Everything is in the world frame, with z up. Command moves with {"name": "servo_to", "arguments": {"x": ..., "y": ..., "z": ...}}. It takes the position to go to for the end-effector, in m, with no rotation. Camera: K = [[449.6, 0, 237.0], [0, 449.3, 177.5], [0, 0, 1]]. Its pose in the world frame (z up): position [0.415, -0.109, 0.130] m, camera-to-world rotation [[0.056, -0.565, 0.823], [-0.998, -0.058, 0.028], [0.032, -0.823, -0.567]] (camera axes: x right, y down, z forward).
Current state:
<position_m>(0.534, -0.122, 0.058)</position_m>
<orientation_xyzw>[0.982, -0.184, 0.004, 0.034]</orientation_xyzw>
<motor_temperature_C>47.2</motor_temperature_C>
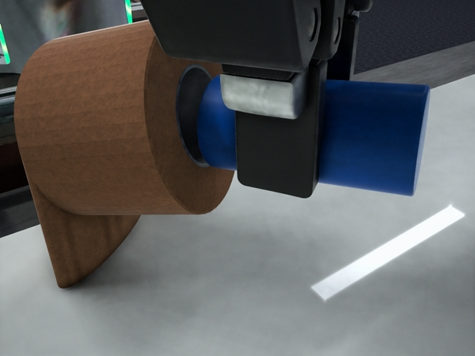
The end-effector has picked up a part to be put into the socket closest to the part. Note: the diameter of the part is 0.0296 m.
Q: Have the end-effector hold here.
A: {"name": "servo_to", "arguments": {"x": 0.534, "y": -0.122, "z": 0.058}}
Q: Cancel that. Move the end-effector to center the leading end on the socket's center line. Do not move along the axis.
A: {"name": "servo_to", "arguments": {"x": 0.534, "y": -0.121, "z": 0.060}}
